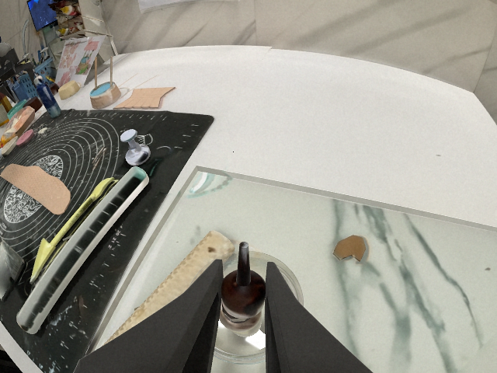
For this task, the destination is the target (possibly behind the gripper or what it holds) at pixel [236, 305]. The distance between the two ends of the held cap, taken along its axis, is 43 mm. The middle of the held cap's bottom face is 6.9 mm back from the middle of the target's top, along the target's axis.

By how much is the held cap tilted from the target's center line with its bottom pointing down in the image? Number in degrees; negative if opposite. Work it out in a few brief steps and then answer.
Bottom at (243, 301)
30 mm back along its center line: (243, 265)
If it were straight, that would be at (237, 285)
The difference has a component of 21.0 px up in the image
At about 2.39 px/mm, that's 21.0 / 2.39 = 8.8 mm
Its top leans asin(8.8 / 30) = 17° that way, so its bottom points down in the image
So: 17
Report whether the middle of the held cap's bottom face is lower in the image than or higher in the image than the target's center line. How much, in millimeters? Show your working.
Bottom at (243, 301), target at (236, 305)
Gap along the axis ≈ 6.9 mm
Pushed straight on, it lands at (244, 304)
Its miss has a component of 0.5 px up in the image
Scale that way ≈ 1.83 px/mm
Offset = 0.5 / 1.83 = 0.3 mm
So: Higher, 0.3 mm
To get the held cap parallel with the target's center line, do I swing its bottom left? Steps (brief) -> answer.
Bottom at (243, 301)
30 mm back along its center line: (243, 265)
If it were straight, that would be at (237, 285)
The difference has a component of 5.9 px right
At about 2.57 px/mm, that's 5.9 / 2.57 = 2.3 mm
Its top leans asin(2.3 / 30) = 4° that way, so its bottom points left
So: No
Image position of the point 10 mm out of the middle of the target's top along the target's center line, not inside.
(234, 301)
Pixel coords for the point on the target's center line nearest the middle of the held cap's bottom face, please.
(234, 302)
